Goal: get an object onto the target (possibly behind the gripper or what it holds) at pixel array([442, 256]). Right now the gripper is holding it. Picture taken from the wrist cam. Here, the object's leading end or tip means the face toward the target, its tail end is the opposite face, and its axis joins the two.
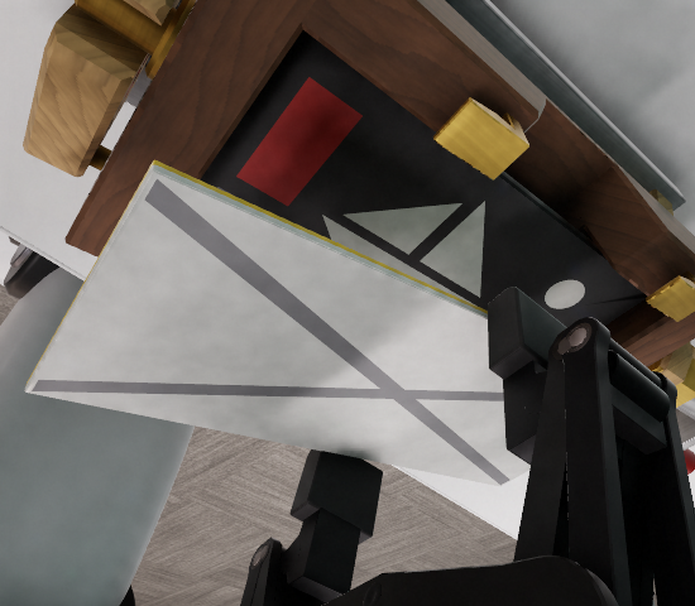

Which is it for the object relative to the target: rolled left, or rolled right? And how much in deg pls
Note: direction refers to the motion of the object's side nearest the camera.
1 degree left

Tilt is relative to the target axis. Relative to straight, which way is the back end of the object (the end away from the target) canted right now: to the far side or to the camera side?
Far side

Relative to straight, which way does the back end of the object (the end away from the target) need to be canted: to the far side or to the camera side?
Camera side

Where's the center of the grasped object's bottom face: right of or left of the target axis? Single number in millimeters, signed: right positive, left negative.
-15.4

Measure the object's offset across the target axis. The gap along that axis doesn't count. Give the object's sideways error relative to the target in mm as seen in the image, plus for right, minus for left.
-15.4 mm

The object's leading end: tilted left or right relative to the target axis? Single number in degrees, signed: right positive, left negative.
-4

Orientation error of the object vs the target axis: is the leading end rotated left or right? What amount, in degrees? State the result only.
4 degrees left

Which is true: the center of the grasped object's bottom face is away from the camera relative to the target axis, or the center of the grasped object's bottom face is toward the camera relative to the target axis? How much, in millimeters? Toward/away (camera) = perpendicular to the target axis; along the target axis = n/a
3.8 mm toward

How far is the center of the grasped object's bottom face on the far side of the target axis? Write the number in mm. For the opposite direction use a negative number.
-3.8

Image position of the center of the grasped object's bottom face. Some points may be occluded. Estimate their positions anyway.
(396, 384)

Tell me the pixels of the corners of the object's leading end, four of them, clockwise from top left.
(154, 157), (657, 387), (498, 479), (27, 381)

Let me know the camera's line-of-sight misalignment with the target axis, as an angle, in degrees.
41

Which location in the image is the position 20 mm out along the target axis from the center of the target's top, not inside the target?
(453, 309)

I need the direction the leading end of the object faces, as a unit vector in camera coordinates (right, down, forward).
[-0.17, -0.75, 0.64]

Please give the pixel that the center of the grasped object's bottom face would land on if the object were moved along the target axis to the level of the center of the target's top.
(384, 254)
